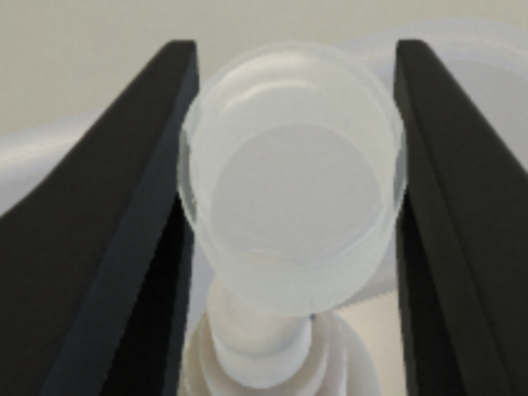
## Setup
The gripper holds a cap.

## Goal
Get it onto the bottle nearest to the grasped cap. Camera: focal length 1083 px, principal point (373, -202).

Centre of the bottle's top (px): (258, 298)
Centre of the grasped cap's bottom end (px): (296, 210)
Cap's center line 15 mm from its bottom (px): (294, 179)
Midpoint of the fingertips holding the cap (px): (296, 84)
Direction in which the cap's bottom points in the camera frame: [-0.05, 0.53, 0.85]
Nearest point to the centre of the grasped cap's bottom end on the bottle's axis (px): (245, 199)
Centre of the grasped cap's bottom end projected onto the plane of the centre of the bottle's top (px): (302, 308)

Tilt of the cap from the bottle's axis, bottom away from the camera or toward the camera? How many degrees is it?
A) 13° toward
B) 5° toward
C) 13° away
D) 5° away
C

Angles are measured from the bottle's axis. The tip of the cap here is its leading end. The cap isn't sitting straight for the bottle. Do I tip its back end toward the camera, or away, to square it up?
Away

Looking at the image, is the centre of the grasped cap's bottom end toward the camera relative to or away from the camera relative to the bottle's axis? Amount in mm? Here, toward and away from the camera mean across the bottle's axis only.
Toward, 2.1 mm

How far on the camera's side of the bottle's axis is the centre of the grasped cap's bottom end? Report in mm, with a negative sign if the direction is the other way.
2.1
